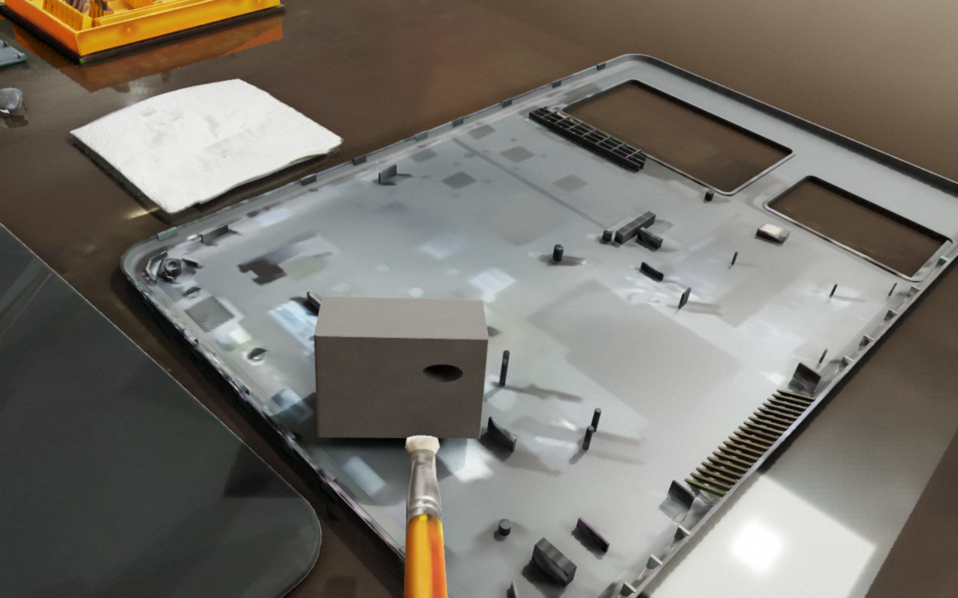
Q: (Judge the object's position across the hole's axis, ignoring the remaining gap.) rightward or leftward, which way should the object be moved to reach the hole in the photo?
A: rightward
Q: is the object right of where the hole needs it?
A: no
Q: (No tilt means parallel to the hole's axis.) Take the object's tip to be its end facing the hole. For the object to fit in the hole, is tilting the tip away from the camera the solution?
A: No
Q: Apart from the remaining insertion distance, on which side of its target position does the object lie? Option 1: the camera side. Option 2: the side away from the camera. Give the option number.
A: 2
